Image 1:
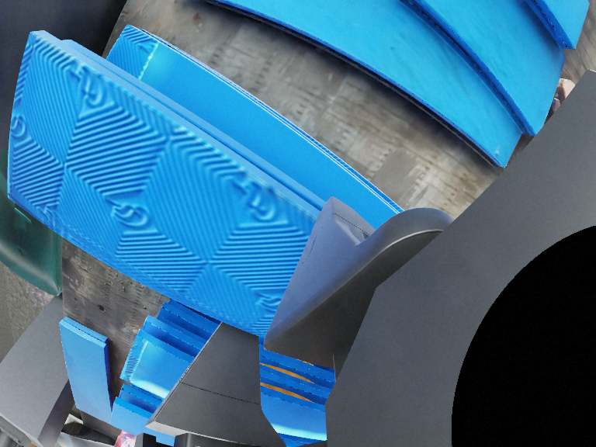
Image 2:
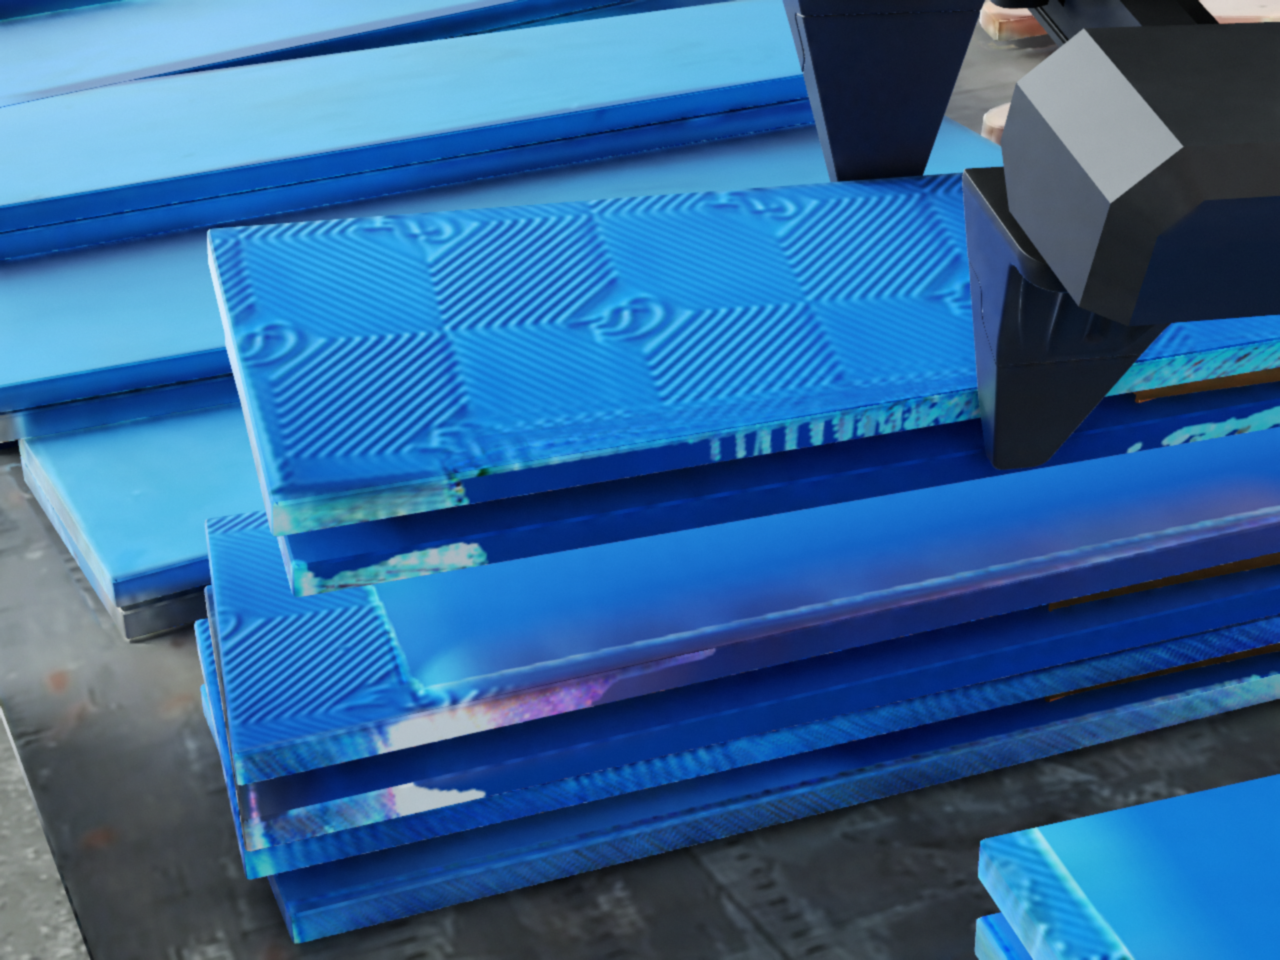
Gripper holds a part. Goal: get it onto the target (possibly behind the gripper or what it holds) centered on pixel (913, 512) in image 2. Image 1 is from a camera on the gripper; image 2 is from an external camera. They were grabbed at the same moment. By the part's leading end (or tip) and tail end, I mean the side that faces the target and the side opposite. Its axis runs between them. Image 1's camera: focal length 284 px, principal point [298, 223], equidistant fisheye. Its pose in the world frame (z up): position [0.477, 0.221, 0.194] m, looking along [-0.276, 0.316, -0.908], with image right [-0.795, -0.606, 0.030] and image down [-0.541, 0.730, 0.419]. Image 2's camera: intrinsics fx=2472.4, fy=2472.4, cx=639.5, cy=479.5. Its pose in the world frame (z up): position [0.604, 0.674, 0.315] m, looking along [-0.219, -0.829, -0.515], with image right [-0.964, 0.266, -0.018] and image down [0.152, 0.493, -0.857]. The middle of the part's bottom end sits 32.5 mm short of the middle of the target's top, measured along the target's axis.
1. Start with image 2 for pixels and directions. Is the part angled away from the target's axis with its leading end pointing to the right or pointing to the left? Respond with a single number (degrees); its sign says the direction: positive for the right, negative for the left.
-6
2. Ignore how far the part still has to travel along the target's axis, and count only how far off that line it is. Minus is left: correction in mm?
-13 mm
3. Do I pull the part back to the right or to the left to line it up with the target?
left
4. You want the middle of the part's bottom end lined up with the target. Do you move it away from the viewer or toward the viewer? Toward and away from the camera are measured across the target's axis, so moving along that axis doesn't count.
away
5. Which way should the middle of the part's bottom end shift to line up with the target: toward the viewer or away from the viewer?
away
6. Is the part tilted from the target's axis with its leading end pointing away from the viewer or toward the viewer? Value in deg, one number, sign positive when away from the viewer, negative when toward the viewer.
7
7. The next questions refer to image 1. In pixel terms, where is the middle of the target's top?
[286, 218]
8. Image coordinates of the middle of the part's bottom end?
[297, 268]
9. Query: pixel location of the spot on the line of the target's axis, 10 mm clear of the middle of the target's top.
[285, 225]
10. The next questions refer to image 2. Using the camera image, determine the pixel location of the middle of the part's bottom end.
[986, 378]
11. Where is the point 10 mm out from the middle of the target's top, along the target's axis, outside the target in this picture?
[915, 470]
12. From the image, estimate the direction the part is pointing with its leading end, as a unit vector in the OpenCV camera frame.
[-0.08, 0.78, 0.63]
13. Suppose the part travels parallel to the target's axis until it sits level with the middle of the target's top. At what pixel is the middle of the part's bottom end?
[977, 518]
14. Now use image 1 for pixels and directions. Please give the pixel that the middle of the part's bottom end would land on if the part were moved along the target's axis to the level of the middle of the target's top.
[296, 236]
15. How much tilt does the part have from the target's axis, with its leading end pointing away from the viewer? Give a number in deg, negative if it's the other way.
-9
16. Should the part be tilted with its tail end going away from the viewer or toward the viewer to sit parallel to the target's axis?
toward
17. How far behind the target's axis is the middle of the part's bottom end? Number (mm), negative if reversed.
12
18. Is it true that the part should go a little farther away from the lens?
No
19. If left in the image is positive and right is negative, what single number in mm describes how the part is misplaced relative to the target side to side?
-6 mm
